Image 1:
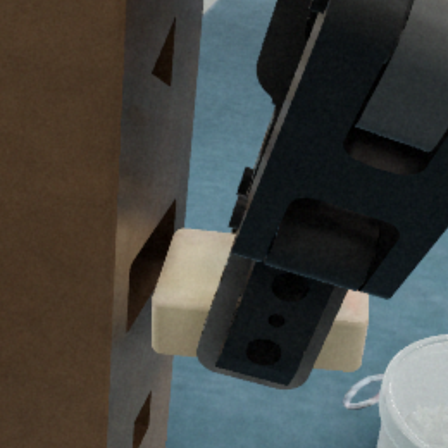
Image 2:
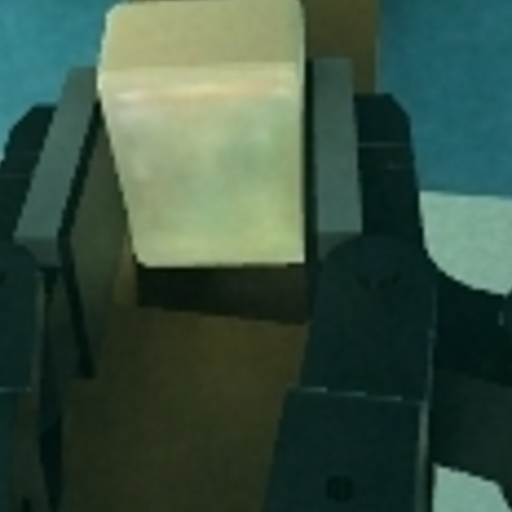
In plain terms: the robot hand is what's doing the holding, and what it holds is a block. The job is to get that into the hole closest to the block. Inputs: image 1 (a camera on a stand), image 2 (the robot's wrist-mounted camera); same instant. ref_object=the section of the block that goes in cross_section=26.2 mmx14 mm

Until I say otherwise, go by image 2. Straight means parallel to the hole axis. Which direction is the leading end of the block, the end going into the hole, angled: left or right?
right

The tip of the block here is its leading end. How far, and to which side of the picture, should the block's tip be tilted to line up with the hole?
5° to the left

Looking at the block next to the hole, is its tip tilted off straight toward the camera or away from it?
Its tip is tilted off away from the camera.

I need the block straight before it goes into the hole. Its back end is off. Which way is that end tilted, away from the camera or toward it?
Toward the camera.

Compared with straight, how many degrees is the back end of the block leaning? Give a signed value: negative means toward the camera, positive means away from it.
-2°

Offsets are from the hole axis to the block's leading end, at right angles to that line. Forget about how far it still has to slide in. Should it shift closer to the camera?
Yes

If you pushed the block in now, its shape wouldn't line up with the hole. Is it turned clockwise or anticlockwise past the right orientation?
It's turned anticlockwise past it.

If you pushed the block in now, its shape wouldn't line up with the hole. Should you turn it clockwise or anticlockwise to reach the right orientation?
Turn it clockwise.

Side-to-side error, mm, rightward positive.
1.6 mm

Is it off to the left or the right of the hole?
right
